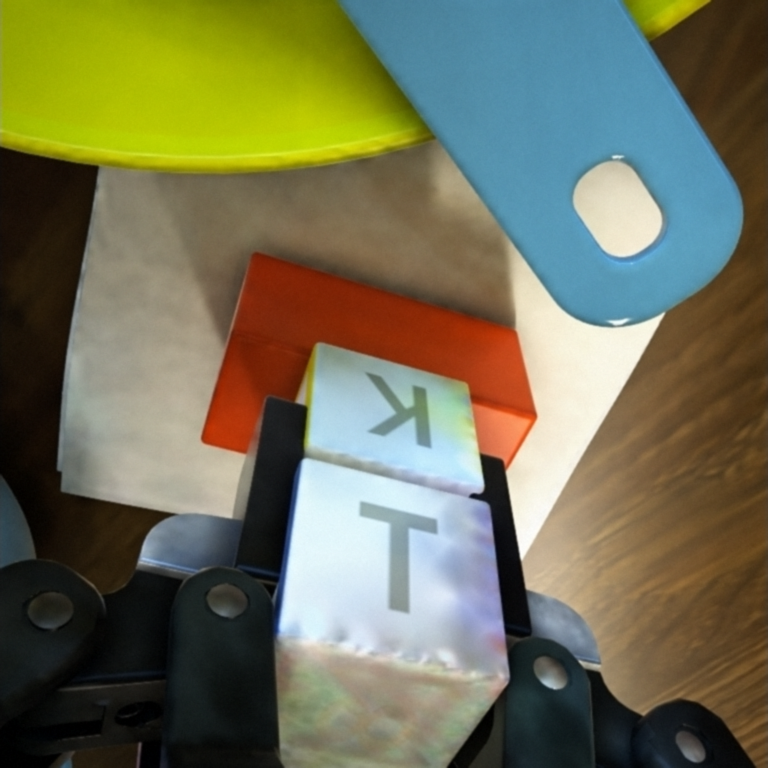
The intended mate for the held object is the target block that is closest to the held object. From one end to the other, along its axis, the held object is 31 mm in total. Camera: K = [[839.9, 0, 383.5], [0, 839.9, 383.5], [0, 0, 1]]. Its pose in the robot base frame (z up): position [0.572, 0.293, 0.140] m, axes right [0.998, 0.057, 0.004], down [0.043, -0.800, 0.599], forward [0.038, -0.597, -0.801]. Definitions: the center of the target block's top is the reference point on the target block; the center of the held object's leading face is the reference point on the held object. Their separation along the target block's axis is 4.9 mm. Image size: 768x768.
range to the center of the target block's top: 13.9 cm
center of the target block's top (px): (369, 529)
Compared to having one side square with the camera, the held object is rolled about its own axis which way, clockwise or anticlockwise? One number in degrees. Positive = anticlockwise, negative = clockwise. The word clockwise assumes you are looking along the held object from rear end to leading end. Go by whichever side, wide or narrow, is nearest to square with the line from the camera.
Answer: -16
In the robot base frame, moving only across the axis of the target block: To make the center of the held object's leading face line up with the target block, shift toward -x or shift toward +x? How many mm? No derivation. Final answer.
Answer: 0 mm
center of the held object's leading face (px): (368, 542)
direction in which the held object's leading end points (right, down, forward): [0.01, -0.60, 0.80]
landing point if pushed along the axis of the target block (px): (368, 519)
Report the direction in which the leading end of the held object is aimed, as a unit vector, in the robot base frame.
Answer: [0.02, 0.00, -1.00]
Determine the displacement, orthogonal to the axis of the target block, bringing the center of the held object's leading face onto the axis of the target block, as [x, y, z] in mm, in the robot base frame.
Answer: [0.3, -2.3, 0.0]
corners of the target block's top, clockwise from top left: (306, 443), (488, 488), (422, 603), (259, 567)
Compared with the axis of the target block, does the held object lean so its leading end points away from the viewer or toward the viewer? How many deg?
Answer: 0°
